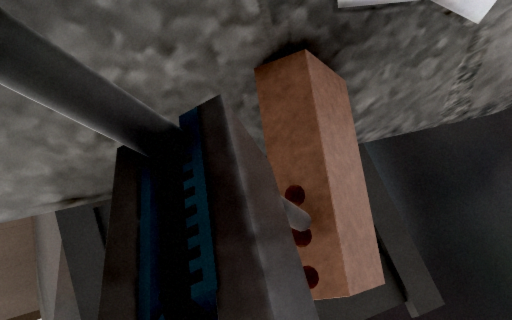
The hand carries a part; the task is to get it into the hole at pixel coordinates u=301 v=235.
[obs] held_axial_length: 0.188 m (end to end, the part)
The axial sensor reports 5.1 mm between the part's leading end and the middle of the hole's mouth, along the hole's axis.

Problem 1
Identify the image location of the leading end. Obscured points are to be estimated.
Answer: [303, 222]
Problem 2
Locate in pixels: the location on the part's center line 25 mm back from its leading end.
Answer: [284, 211]
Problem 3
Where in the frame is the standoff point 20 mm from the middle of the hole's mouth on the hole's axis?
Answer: [277, 236]
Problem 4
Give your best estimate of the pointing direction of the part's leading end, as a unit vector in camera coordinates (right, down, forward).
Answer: [0.33, 0.26, 0.91]
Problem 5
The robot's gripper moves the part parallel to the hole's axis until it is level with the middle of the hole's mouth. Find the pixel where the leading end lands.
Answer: [308, 222]
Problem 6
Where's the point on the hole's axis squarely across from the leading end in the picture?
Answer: [295, 235]
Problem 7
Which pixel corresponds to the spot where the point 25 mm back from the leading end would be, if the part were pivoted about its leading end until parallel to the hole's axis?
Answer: [272, 221]
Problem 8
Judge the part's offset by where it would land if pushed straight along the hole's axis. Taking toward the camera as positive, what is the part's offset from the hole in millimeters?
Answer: 3.1 mm
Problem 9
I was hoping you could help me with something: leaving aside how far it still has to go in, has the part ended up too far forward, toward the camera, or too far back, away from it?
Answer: forward
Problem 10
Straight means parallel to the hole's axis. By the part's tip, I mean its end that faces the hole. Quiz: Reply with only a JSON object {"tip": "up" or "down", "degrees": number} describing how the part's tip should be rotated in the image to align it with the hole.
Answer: {"tip": "up", "degrees": 7}
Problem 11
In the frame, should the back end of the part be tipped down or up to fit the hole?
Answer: down
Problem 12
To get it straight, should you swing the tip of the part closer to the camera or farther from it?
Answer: closer
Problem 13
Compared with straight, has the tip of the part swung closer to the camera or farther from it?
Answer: farther
